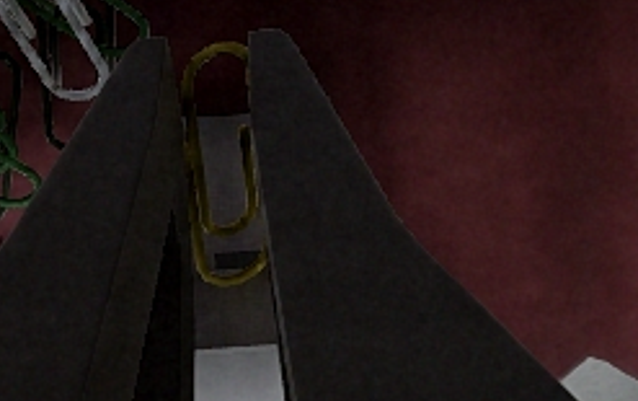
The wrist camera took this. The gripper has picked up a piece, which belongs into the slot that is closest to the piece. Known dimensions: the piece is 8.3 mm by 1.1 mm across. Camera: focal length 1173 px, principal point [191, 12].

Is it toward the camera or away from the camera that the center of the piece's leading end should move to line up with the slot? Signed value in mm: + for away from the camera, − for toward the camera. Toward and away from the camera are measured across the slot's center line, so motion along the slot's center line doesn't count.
3.2

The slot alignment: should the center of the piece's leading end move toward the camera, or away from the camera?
away

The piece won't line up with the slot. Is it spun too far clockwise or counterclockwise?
It's spun 21° too far counterclockwise.

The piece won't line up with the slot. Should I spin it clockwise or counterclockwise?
Spin it 21° clockwise.

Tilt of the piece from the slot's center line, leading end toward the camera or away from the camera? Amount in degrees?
toward, 5°

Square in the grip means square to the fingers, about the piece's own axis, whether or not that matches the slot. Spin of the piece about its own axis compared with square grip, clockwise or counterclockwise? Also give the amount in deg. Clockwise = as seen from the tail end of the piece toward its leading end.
counterclockwise, 22°

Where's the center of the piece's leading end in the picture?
[239, 282]

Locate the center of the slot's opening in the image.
[255, 258]

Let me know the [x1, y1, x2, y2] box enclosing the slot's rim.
[210, 247, 302, 269]

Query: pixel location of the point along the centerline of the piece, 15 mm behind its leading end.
[225, 171]

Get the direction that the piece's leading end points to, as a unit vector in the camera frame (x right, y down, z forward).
[0.11, 0.81, 0.57]

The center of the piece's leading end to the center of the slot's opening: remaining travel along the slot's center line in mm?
0.7 mm

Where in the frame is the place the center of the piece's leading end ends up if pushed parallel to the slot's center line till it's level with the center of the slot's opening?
[240, 286]

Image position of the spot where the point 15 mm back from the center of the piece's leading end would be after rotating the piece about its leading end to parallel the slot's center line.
[228, 181]

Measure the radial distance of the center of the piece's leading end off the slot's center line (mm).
3.7 mm
